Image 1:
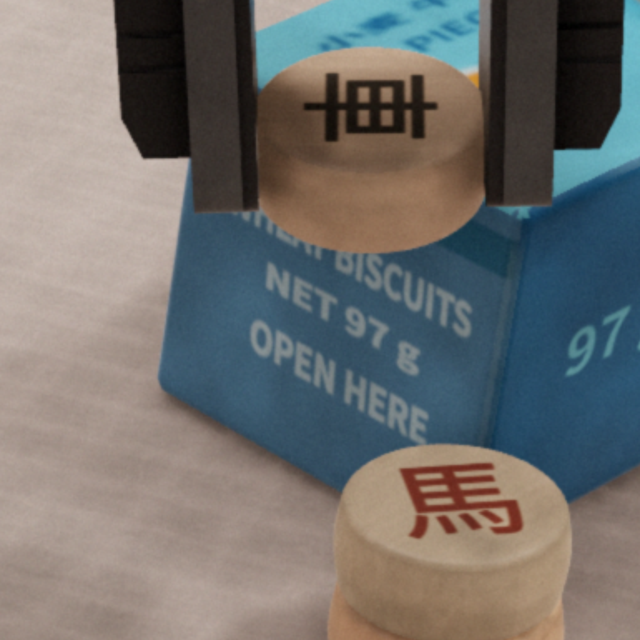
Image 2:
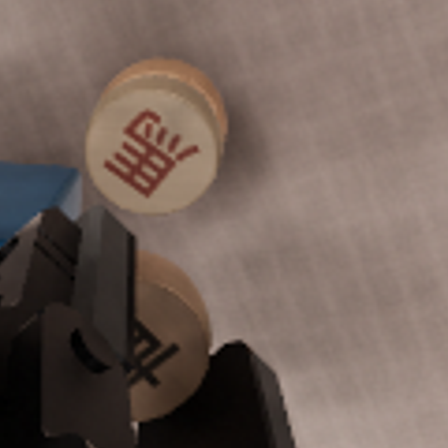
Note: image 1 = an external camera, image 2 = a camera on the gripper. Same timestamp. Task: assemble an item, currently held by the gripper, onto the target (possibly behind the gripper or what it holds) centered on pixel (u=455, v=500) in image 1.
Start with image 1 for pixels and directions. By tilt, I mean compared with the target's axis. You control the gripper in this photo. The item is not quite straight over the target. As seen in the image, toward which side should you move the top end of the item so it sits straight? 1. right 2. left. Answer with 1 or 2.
1

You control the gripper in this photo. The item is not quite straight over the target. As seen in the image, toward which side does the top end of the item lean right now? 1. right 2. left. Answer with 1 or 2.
2

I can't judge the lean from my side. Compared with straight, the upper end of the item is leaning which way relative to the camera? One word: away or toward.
toward

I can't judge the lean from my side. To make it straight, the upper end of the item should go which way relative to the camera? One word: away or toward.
away

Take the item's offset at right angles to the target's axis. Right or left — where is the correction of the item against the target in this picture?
Right

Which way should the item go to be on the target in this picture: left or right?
right

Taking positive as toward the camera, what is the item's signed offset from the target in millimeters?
-10 mm

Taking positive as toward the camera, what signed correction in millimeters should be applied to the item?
+10 mm
